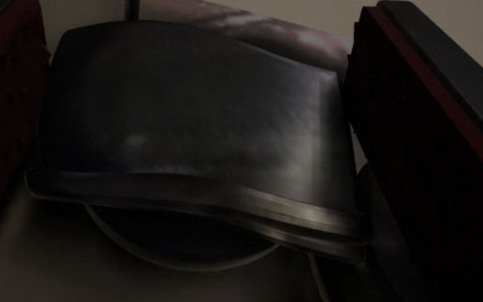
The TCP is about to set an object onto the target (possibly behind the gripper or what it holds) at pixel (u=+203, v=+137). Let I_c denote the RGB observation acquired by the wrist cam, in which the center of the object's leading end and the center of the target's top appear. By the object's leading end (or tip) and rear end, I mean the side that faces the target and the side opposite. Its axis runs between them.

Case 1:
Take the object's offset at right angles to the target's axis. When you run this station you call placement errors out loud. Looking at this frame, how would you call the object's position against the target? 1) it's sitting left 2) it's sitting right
1

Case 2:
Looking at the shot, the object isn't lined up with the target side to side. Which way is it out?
Left

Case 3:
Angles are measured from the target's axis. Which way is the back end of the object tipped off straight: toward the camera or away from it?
The back end is tipped toward the camera.

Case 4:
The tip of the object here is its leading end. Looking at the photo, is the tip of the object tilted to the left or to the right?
To the right.

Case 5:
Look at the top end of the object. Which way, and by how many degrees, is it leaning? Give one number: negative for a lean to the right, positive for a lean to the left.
+5°
